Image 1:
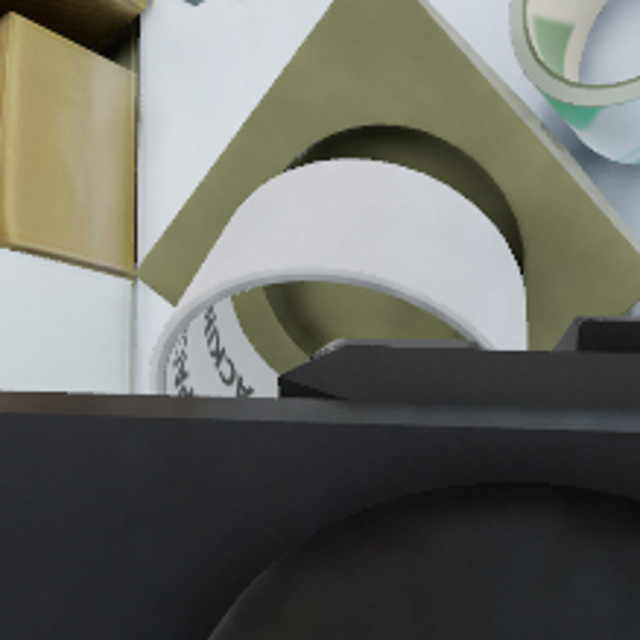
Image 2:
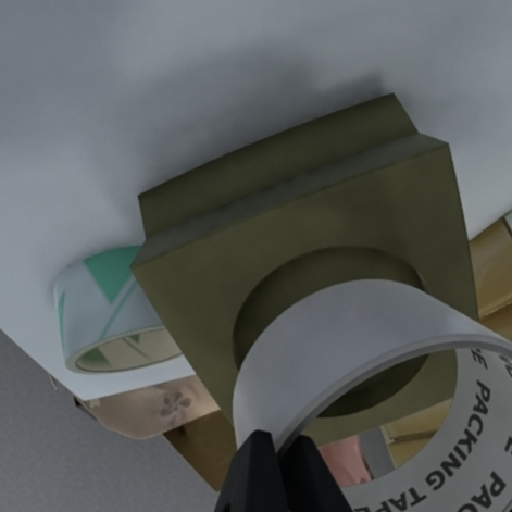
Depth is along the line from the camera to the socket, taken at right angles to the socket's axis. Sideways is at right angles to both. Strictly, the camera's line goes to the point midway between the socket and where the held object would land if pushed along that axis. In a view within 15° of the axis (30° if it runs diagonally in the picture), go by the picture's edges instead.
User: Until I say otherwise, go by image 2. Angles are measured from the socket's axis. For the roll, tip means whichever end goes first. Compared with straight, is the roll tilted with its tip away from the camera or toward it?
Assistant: It's tilted with its tip away from the camera.
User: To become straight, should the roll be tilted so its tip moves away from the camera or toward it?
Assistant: It should be tilted so its tip moves toward the camera.
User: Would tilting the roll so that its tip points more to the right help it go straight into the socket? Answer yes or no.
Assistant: yes
